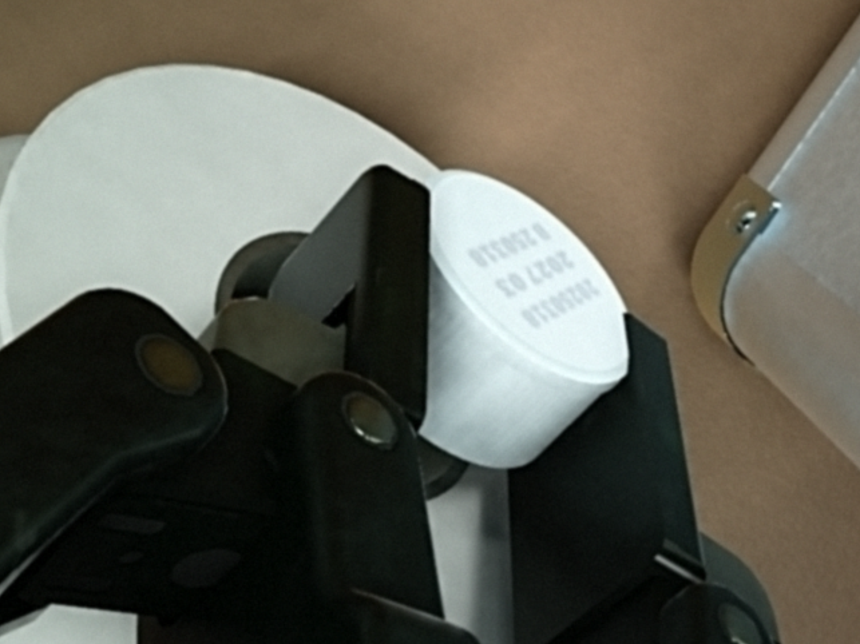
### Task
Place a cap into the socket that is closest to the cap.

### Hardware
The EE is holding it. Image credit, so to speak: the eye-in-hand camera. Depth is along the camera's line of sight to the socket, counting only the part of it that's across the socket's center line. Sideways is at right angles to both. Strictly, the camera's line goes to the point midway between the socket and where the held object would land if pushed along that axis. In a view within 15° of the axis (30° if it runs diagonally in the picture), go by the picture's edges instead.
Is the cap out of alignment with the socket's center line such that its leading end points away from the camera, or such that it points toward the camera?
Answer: toward
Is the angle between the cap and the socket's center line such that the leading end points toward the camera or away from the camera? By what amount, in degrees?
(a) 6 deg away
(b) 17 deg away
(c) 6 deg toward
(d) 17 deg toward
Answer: c
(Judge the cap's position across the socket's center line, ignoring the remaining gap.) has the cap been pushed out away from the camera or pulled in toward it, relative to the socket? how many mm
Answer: pushed out away from the camera, 1.8 mm
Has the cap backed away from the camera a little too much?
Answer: Yes
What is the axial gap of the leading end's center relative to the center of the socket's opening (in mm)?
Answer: 9.0 mm
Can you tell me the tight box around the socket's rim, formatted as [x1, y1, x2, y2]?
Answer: [229, 244, 464, 489]
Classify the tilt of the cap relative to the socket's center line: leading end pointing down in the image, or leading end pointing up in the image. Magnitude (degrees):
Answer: down, 5 deg
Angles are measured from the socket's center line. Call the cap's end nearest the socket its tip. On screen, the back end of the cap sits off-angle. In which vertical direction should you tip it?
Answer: Down
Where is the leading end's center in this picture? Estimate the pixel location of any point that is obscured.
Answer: x=445, y=360
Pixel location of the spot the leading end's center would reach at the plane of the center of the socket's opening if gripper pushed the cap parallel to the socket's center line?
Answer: x=398, y=400
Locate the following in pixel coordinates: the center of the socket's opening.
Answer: x=352, y=363
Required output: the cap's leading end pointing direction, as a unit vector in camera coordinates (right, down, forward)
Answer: [-0.61, 0.63, 0.48]
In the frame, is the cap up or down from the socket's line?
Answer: It's down from the line in the frame.
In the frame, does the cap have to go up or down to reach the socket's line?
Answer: It has to go up in the frame.
